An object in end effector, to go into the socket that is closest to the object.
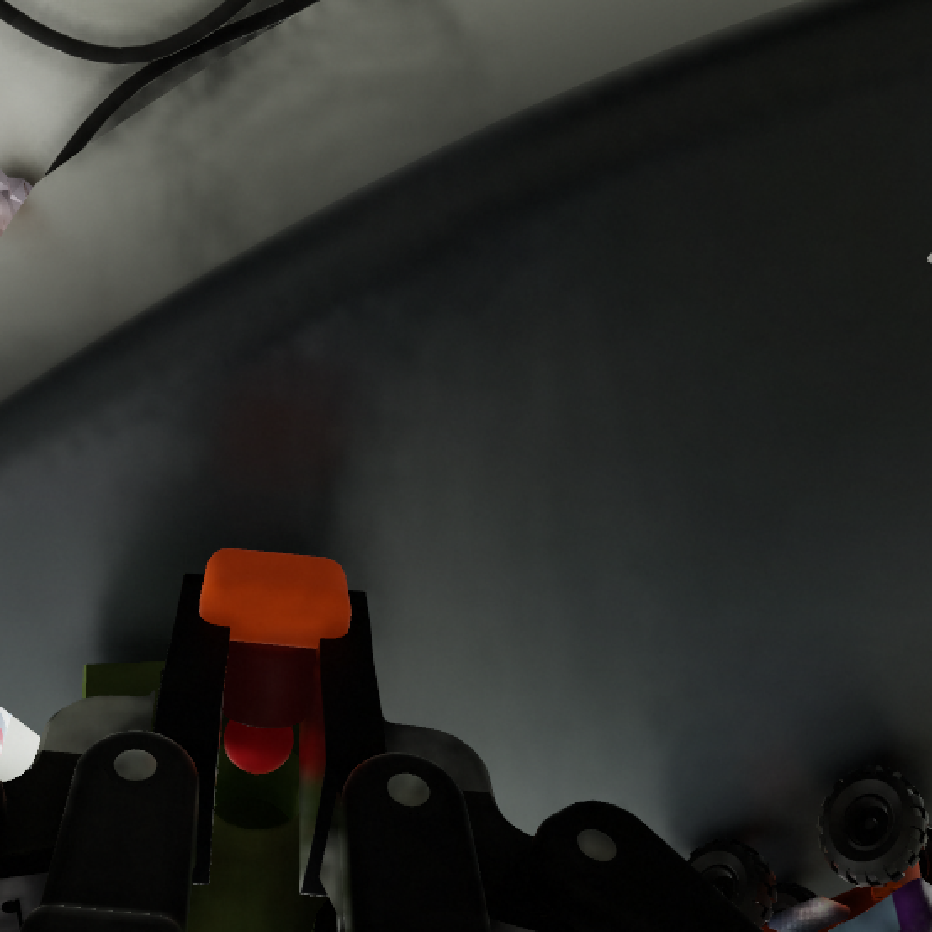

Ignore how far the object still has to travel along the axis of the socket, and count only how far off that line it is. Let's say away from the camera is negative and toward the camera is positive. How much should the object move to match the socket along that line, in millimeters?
-2.9 mm
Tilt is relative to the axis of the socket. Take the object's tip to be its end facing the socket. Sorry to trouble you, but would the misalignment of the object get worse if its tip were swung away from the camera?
No
